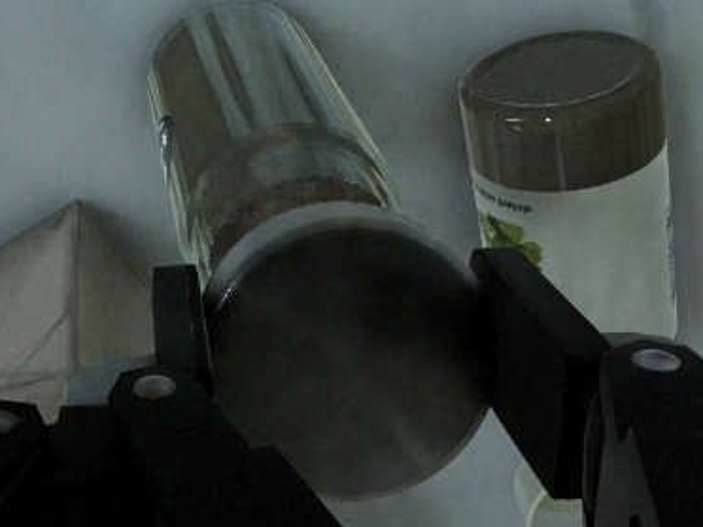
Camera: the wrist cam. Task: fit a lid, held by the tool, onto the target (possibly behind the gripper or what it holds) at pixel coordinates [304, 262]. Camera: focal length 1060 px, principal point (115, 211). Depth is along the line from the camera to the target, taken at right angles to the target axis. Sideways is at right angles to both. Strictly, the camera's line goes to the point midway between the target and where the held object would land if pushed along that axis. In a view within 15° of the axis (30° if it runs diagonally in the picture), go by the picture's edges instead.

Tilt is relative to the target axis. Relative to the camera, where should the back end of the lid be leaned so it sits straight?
Away from the camera

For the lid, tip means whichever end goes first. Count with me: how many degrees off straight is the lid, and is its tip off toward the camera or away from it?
19 degrees, away from the camera.

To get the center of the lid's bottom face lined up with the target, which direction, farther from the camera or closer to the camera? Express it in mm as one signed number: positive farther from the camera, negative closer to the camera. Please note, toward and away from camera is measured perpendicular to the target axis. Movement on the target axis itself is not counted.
+2.4

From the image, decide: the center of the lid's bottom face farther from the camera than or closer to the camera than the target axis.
closer

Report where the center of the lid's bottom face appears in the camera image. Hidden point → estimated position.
(334, 338)

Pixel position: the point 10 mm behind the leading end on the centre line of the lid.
(347, 358)

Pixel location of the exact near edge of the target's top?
(269, 175)

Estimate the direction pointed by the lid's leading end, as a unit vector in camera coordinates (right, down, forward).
[0.01, -0.18, 0.98]

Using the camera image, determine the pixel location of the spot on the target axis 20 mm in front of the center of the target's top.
(329, 326)

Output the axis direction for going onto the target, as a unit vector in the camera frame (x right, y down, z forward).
[-0.05, -0.49, 0.87]

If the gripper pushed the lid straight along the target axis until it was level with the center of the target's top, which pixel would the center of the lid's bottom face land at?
(300, 252)
